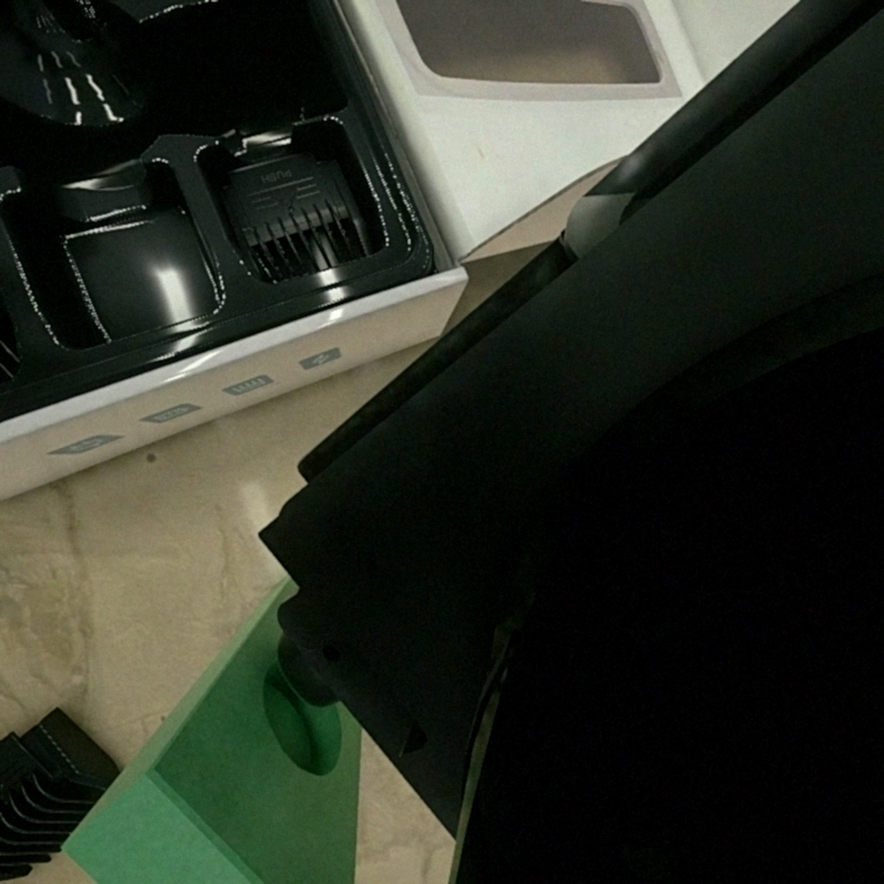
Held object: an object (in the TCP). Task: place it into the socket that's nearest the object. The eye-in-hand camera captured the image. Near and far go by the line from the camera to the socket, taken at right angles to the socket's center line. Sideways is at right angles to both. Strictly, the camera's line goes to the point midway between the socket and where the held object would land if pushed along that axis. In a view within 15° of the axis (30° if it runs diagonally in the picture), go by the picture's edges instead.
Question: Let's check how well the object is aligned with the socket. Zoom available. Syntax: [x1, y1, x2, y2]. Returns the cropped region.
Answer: [170, 590, 430, 850]
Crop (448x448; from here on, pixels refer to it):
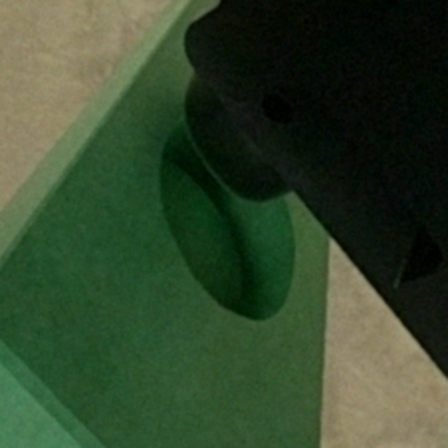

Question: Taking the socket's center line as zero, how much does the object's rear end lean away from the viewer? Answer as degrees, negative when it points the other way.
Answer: 6

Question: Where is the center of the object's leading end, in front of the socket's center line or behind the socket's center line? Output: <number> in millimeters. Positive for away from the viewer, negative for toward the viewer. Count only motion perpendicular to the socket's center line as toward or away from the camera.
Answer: 0.7
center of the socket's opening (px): (232, 204)
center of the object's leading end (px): (215, 146)
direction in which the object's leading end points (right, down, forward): [-0.76, 0.59, -0.28]
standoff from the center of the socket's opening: 2.1 mm
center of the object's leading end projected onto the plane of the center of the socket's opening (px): (204, 155)
